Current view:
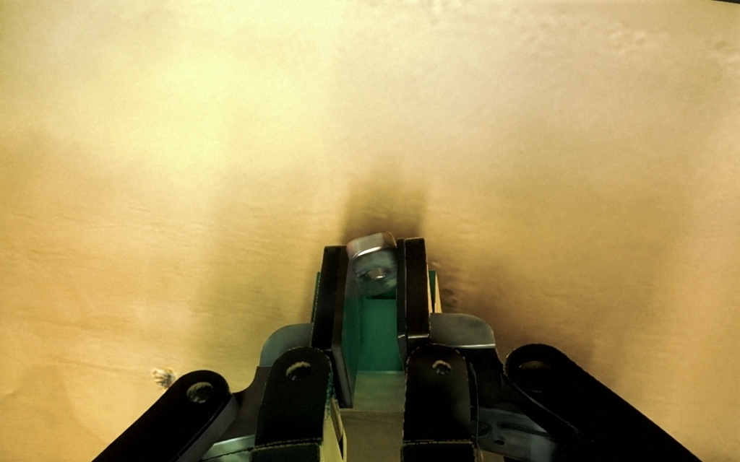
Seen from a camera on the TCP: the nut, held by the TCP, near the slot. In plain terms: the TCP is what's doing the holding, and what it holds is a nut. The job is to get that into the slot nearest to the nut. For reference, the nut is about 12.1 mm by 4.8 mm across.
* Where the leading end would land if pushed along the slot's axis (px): [382, 292]
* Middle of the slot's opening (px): [390, 289]

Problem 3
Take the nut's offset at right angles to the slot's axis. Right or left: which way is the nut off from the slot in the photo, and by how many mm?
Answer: Left, 2.2 mm

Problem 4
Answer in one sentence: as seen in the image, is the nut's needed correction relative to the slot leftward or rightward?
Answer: Its needed correction is rightward.
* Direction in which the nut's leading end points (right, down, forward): [0.12, 0.48, 0.87]

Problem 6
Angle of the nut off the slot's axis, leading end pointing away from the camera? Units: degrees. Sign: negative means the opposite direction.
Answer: 6

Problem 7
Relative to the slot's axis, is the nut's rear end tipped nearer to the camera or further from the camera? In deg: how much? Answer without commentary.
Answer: 6° nearer
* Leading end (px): [380, 286]

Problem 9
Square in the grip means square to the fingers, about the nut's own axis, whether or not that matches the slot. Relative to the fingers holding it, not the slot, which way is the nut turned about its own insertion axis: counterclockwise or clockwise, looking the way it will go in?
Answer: Counterclockwise

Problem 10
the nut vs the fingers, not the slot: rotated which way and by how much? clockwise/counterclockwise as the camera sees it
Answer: counterclockwise, 12°
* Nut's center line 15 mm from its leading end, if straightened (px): [373, 256]
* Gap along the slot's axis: 3.5 mm

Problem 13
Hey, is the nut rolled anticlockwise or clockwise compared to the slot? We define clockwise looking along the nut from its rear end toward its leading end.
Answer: Anticlockwise

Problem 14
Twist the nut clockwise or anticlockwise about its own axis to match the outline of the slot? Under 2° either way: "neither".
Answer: Clockwise
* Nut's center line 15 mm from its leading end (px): [374, 261]
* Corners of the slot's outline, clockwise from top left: [367, 280], [414, 279], [413, 299], [365, 299]
